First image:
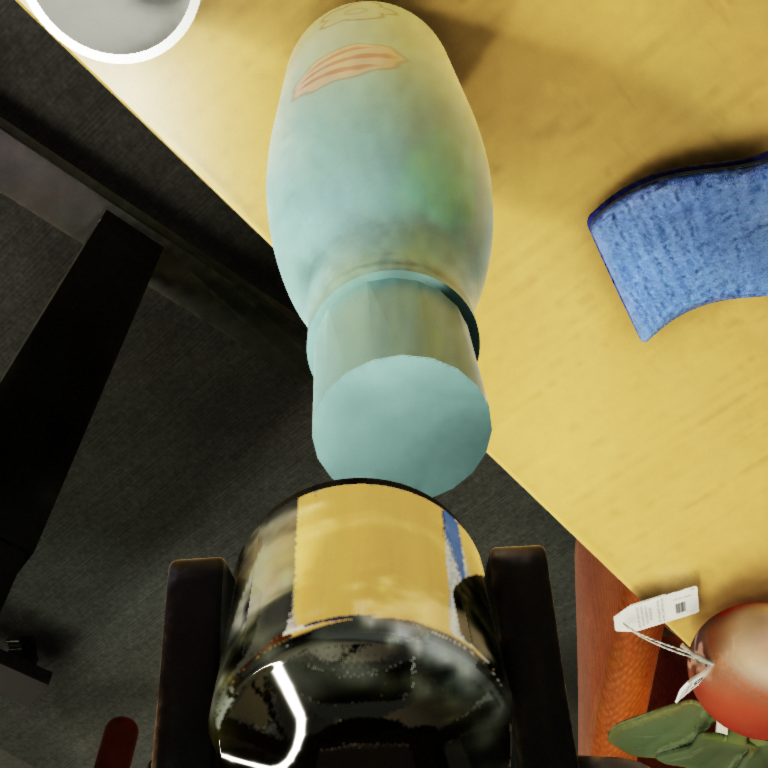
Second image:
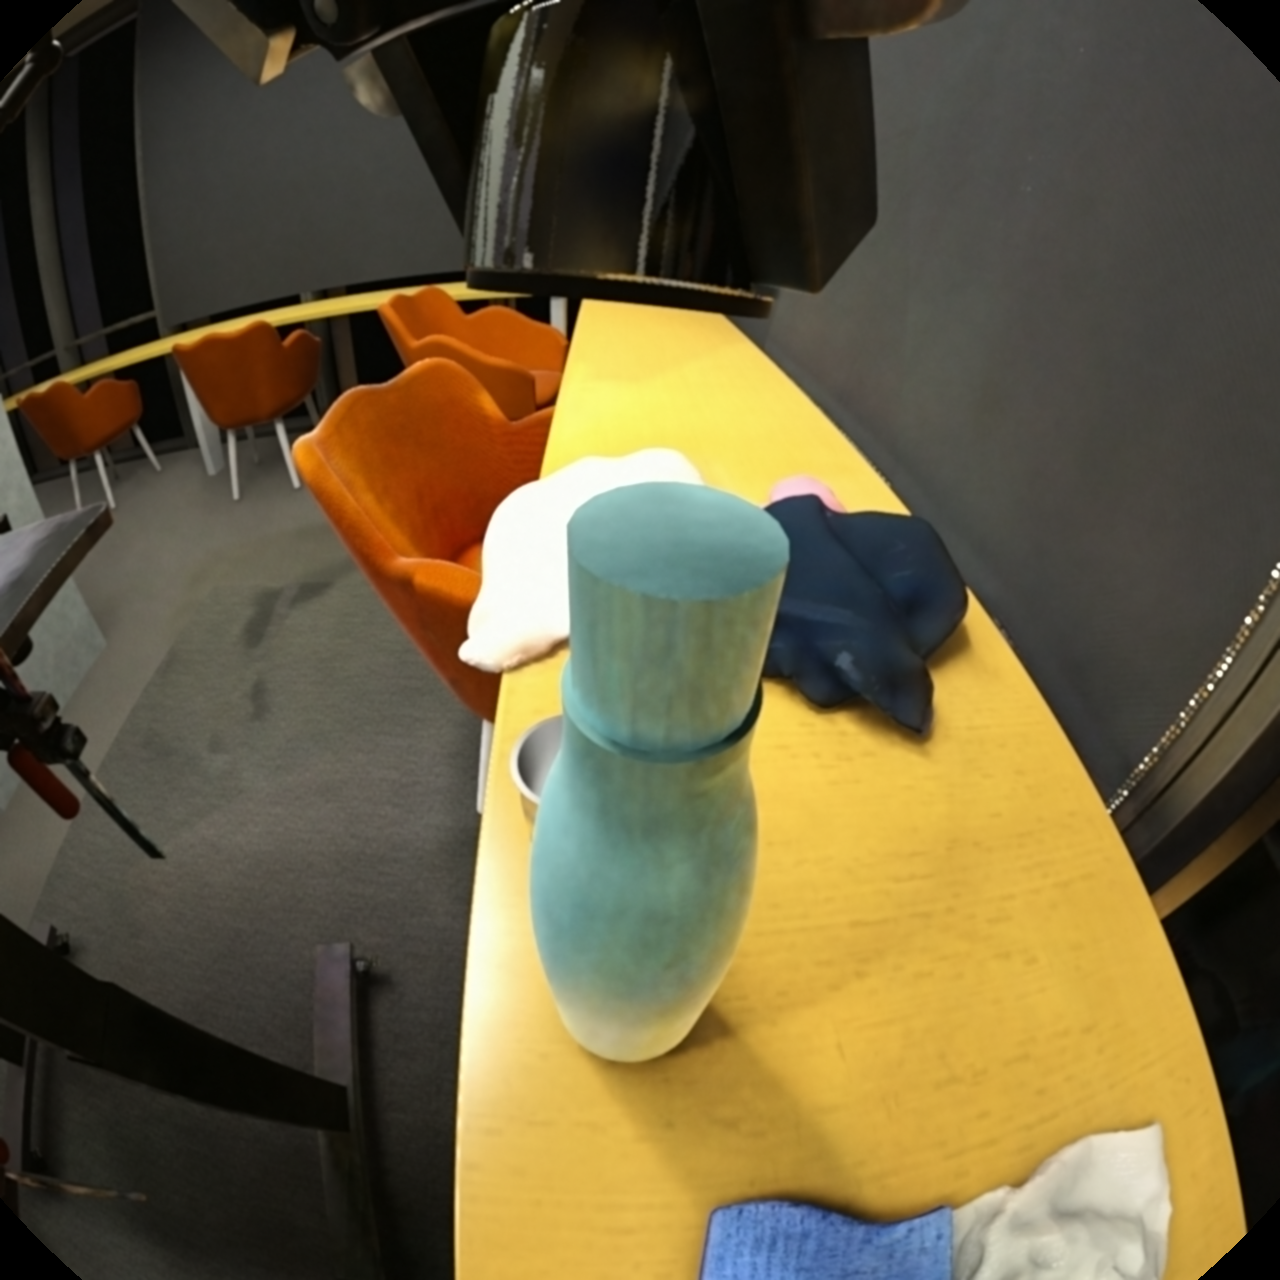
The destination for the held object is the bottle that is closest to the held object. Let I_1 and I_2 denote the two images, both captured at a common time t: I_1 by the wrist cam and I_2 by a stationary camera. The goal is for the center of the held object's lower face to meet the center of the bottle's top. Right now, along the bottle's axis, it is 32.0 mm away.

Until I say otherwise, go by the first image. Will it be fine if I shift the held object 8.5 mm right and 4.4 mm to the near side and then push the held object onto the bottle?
Not yet. Tilt the held object's rear end 6° to the far side, pivoting on its leading end. Then make that move, and slide it straight on.
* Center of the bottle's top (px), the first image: [402, 433]
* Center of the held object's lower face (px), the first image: [358, 580]
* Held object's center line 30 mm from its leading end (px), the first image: [366, 732]
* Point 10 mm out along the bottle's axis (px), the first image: [405, 467]
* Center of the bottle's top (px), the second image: [678, 529]
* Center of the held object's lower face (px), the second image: [618, 296]
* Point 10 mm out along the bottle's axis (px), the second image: [684, 465]
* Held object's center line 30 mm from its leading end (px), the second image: [650, 67]
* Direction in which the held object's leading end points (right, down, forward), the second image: [-0.13, 0.79, 0.60]
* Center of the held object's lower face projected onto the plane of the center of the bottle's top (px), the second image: [612, 521]
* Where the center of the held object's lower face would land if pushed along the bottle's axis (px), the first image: [356, 456]
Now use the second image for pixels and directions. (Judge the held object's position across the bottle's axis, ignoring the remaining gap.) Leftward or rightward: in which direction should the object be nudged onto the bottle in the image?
Rightward
